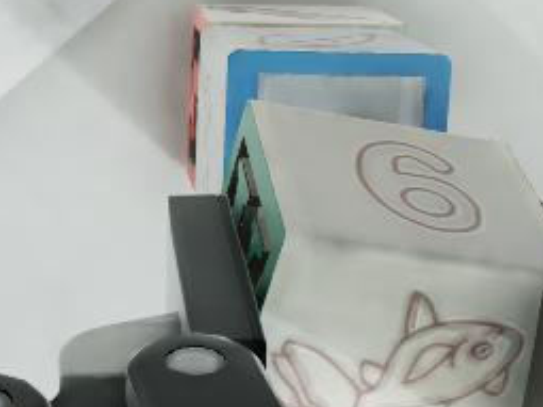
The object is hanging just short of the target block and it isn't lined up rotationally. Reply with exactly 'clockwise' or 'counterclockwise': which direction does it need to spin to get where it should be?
counterclockwise
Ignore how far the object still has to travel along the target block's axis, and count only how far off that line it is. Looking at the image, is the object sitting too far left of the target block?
Yes
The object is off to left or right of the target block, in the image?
Left
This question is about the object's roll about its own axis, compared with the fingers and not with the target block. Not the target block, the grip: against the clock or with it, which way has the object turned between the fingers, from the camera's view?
with
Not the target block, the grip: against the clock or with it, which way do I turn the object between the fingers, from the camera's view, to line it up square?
against
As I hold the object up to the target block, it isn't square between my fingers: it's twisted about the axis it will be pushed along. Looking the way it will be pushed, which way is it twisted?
Clockwise
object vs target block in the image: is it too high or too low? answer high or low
low
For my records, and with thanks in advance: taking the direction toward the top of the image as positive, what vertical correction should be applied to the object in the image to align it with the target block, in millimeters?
+3 mm
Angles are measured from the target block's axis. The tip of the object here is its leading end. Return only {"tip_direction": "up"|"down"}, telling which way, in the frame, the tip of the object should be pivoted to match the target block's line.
{"tip_direction": "down"}
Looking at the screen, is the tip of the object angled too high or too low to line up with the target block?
Too high
